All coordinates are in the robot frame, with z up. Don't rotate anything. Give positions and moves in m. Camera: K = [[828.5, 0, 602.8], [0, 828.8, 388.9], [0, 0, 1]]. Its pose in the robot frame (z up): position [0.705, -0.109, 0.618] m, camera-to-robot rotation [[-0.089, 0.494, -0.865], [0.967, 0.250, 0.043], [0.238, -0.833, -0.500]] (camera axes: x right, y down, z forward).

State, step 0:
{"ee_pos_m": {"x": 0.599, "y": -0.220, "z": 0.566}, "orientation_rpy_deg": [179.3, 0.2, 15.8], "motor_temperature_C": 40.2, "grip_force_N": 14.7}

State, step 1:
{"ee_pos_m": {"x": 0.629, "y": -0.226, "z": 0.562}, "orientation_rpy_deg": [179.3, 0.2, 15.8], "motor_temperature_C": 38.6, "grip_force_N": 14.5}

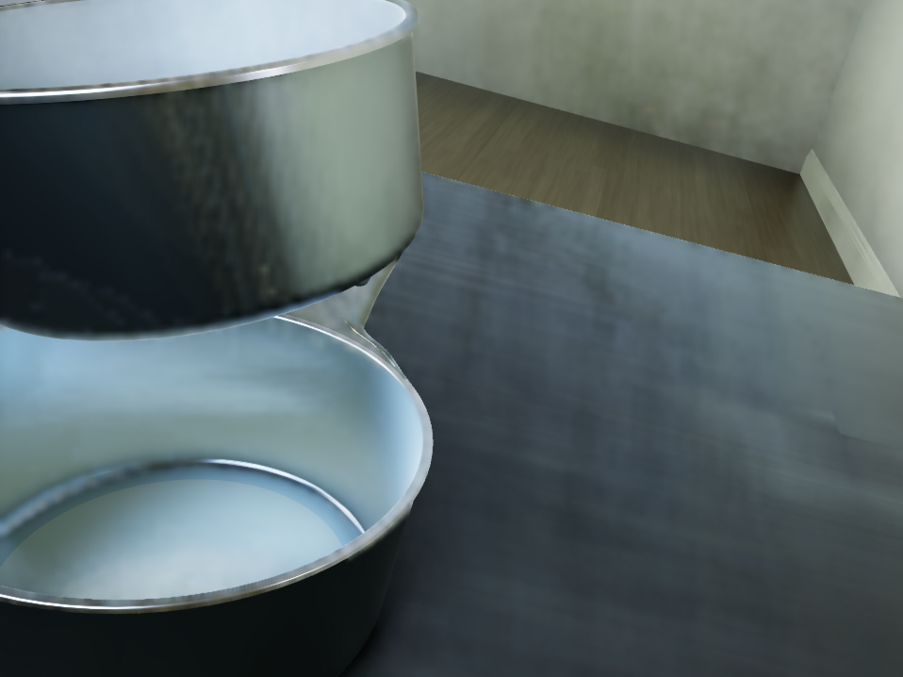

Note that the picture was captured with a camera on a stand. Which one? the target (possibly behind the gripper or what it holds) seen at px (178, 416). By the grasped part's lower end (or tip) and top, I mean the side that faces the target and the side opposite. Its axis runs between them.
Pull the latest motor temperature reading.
38.6 C
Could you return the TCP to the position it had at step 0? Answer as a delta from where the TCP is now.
{"x": -0.030, "y": 0.006, "z": 0.004}
